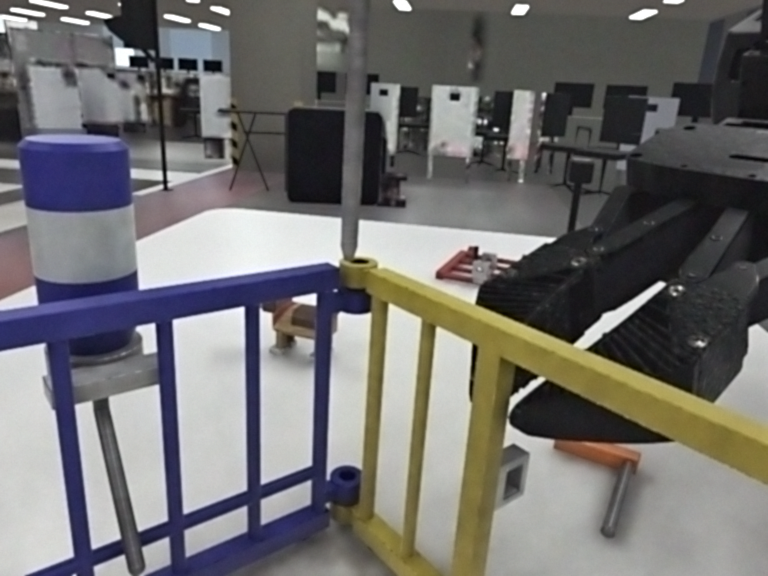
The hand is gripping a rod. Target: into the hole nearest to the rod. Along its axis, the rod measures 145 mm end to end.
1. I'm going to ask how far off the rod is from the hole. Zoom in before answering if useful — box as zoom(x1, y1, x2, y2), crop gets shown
zoom(250, 160, 380, 290)
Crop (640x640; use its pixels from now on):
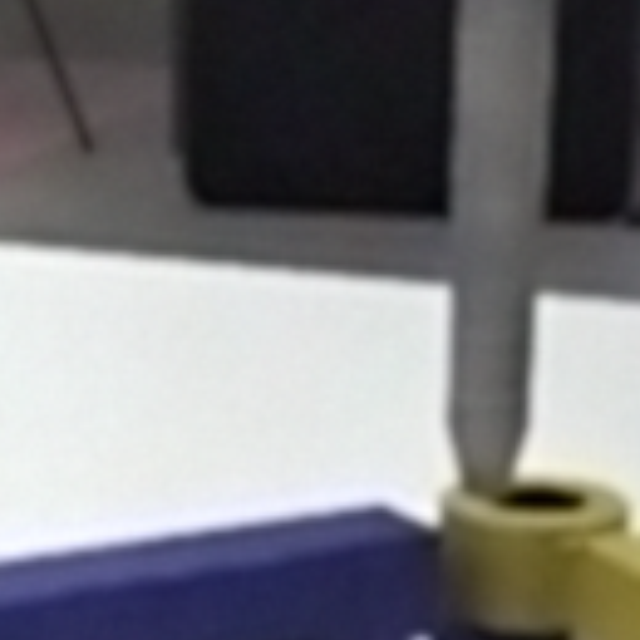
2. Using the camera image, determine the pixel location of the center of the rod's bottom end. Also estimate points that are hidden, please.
(484, 491)
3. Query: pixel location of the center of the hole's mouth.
(535, 498)
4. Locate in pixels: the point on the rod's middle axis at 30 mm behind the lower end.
(504, 69)
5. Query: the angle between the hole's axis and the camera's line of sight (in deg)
74°
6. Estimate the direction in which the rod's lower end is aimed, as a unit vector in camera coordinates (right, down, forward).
[-0.07, 0.90, 0.42]
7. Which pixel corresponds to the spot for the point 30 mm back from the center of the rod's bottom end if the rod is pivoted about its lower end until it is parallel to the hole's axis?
(503, 59)
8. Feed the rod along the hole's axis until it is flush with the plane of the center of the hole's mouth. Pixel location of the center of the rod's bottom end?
(483, 517)
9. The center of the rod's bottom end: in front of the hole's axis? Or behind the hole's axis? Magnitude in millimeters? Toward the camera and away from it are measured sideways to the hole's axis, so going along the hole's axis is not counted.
in front, 6 mm
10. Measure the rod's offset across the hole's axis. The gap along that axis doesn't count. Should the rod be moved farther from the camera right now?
Yes
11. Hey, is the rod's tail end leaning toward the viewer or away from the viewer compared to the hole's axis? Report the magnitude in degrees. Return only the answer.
toward, 6°
